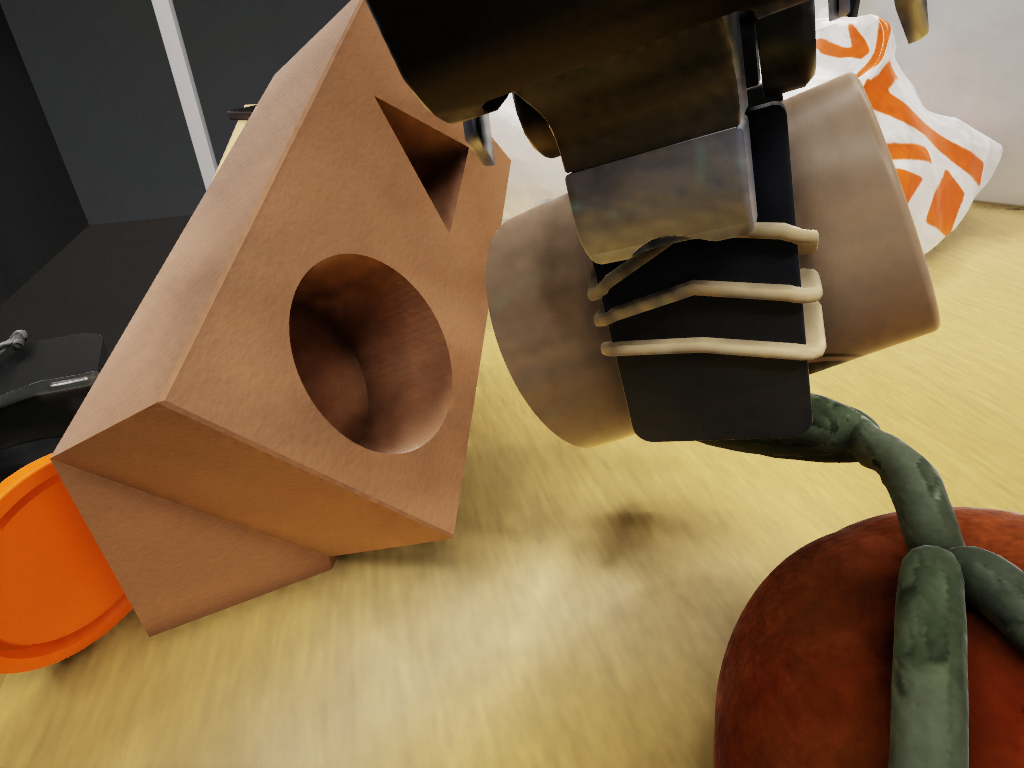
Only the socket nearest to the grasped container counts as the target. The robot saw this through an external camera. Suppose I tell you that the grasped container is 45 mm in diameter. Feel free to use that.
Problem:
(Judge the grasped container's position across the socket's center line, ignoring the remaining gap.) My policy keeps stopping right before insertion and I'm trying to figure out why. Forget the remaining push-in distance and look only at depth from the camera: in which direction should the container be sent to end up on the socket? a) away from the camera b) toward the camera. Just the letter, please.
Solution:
b
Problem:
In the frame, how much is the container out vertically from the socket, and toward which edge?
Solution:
9.5 mm, toward the bottom edge
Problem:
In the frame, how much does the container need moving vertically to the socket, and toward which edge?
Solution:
9.5 mm, toward the top edge
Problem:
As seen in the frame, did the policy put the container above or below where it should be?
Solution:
Below
